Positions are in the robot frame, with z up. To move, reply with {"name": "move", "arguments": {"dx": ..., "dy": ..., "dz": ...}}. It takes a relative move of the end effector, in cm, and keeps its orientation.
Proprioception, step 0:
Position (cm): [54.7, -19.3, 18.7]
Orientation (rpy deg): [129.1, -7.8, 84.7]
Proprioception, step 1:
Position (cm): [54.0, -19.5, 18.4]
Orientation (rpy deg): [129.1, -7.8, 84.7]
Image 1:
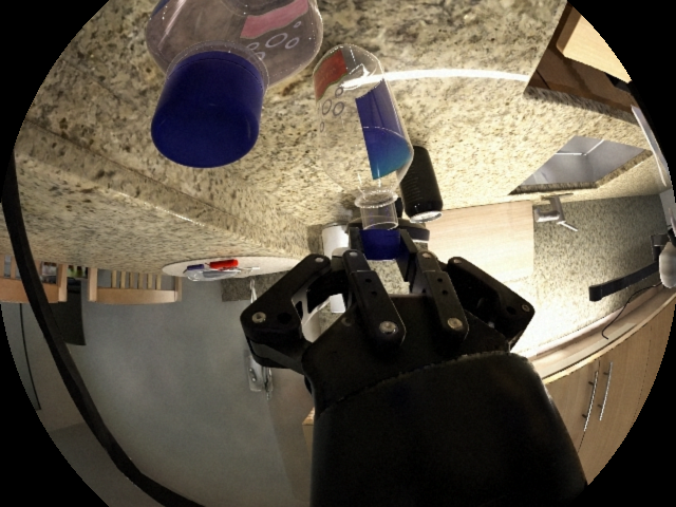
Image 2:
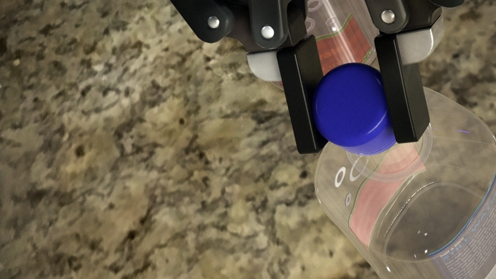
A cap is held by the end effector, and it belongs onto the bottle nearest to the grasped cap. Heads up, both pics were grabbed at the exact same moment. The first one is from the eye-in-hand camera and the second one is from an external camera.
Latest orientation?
[129.1, -7.8, 84.7]
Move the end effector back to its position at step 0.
{"name": "move", "arguments": {"dx": 0.7, "dy": 0.2, "dz": 0.3}}
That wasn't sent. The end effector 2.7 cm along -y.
{"name": "move", "arguments": {"dx": 0.0, "dy": -2.7, "dz": 0.0}}
